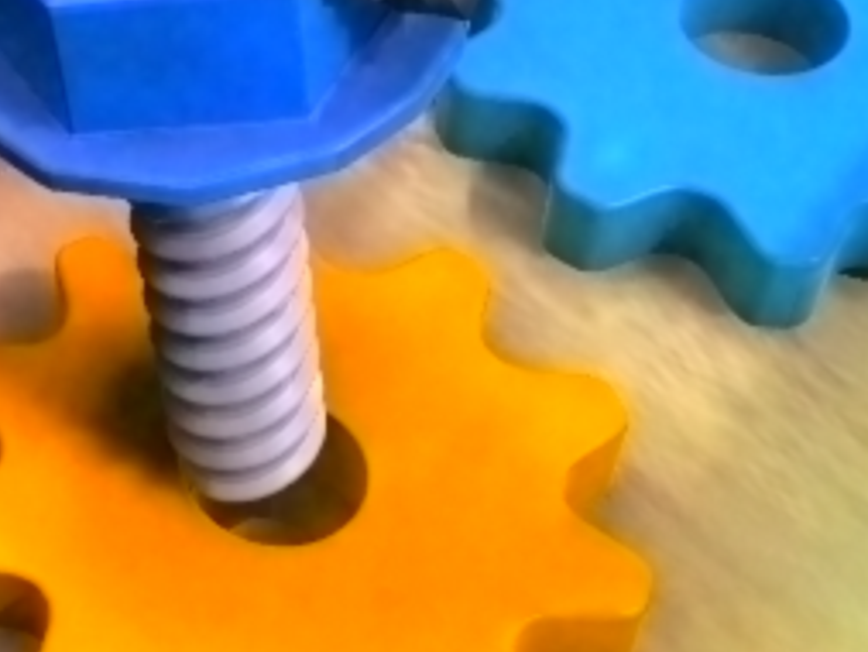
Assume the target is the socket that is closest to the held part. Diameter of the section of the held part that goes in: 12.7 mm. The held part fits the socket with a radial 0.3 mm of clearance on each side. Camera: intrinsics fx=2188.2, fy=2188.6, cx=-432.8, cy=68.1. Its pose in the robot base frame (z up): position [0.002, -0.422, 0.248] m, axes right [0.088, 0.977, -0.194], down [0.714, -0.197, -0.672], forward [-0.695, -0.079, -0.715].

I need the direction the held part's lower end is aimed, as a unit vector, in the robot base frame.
[0.08, 0.09, -0.99]
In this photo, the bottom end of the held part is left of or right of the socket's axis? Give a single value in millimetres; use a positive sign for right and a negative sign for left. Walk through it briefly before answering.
Lower end at [245, 451], socket at [274, 468]
Gap along the axis ≈ 1.0 mm
Pushed straight in, it lands at [244, 458]
Its miss has a component of 30.7 px left
Scale that way ≈ 13.47 px/mm
Offset = 30.7 / 13.47 = 2.3 mm
So: -2.3
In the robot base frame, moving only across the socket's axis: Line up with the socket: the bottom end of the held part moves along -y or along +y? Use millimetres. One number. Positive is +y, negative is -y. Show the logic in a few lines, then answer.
Move right ≈ 2.3 mm, along [0.34, 0.94, 0.00]
Move farther from the camera ≈ -0.7 mm, along [-0.94, 0.34, 0.00]
y: 2.3 × 0.94 + -0.7 × 0.34 = 1.9 mm
So: 1.9
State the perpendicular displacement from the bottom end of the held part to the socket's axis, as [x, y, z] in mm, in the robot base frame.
[1.4, 1.9, 0.0]
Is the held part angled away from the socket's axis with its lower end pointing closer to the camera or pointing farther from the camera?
closer
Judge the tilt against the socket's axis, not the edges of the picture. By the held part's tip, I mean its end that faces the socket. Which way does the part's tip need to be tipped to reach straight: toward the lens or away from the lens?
Away from the lens, by 3°.
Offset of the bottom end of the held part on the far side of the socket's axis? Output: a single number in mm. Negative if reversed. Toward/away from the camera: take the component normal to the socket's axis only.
0.7
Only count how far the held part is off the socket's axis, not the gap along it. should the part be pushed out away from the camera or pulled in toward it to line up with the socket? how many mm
pulled in toward the camera, 0.7 mm
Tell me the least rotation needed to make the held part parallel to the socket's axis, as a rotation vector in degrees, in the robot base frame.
[-5, 5, 0]
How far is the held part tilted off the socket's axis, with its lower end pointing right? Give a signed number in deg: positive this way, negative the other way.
6
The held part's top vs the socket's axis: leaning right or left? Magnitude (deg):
left, 6°
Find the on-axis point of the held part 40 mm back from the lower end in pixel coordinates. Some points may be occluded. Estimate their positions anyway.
[192, 91]
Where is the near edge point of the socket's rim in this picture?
[270, 545]
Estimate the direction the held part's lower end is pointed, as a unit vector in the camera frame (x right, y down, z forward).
[0.29, 0.71, 0.64]
